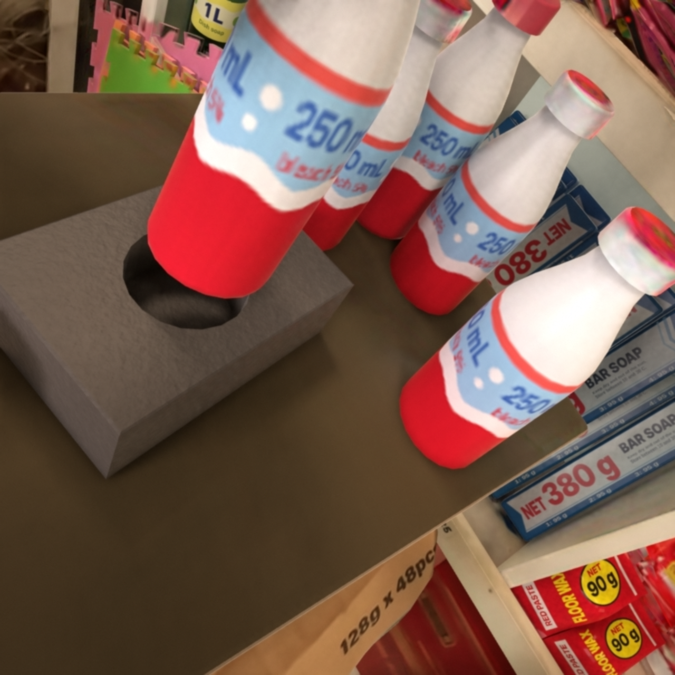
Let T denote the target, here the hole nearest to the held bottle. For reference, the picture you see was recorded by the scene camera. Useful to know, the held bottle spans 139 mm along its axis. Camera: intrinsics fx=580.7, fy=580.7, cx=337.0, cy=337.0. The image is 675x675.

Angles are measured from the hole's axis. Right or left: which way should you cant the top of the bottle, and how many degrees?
Left, 6.5 degrees
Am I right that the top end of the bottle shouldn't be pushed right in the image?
Yes
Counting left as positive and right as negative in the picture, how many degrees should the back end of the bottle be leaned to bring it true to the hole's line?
6.5°
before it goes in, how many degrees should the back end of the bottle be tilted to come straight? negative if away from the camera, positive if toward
+10.0°
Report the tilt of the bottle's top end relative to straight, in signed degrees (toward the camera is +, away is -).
-10.0°
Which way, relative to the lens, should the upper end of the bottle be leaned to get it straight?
Toward the lens
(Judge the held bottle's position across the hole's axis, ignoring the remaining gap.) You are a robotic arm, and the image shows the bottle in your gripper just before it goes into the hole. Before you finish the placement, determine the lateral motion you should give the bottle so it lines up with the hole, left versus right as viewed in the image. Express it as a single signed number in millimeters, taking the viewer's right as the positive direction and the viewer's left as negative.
-3.4 mm
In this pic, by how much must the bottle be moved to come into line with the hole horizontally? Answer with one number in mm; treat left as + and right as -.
+3.4 mm
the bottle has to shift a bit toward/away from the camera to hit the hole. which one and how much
toward, 1.8 mm
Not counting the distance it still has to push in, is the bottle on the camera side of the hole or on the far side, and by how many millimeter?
On the far side, 1.8 mm.
